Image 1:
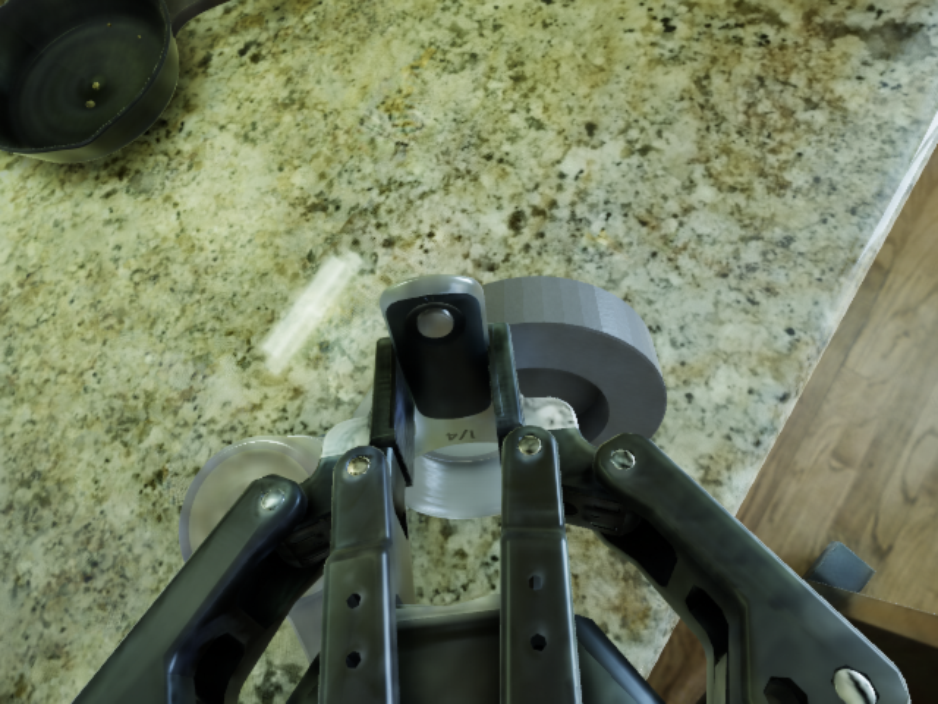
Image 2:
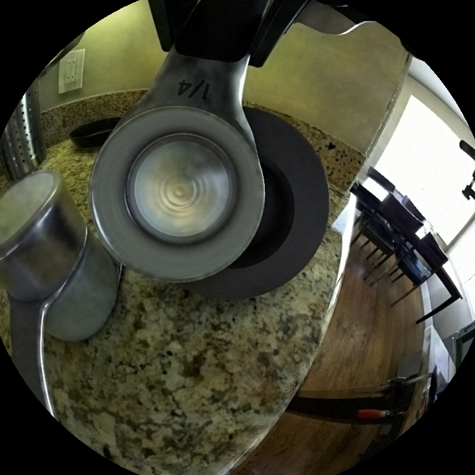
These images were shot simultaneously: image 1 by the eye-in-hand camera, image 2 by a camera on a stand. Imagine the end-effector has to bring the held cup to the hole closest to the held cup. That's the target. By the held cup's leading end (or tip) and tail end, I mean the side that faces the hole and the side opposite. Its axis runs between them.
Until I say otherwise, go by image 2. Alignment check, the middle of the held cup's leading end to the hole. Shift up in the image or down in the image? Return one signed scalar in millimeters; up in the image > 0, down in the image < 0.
-12.4

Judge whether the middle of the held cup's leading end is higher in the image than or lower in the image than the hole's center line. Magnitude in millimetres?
higher, 12.4 mm

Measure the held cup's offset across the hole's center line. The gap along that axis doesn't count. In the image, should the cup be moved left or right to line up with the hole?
Right

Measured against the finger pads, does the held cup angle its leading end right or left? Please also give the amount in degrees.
0 degrees

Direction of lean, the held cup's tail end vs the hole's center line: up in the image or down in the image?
down

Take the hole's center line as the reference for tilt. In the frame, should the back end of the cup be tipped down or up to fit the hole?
up

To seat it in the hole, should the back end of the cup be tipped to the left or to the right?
left

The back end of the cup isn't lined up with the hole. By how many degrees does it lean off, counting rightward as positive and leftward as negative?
+5°

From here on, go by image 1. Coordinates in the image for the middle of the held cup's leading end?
x=468, y=426

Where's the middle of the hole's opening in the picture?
x=533, y=417

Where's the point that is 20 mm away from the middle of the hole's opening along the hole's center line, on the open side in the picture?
x=535, y=458

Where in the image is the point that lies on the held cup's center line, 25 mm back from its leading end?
x=472, y=482

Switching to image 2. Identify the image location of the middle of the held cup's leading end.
x=180, y=190

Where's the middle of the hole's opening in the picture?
x=234, y=212

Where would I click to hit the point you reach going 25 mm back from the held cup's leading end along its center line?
x=168, y=201

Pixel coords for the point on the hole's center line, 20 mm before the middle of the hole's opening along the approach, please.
x=237, y=222

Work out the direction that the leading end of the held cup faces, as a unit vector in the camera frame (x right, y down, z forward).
[-0.16, -0.39, 0.91]

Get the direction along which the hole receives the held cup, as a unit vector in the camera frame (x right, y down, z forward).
[-0.08, -0.33, 0.94]

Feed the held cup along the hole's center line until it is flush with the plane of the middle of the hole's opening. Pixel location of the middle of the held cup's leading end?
x=184, y=188

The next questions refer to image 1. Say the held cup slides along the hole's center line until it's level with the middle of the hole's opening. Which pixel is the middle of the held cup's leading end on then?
x=468, y=410

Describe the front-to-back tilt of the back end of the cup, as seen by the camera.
Leaning away from the camera
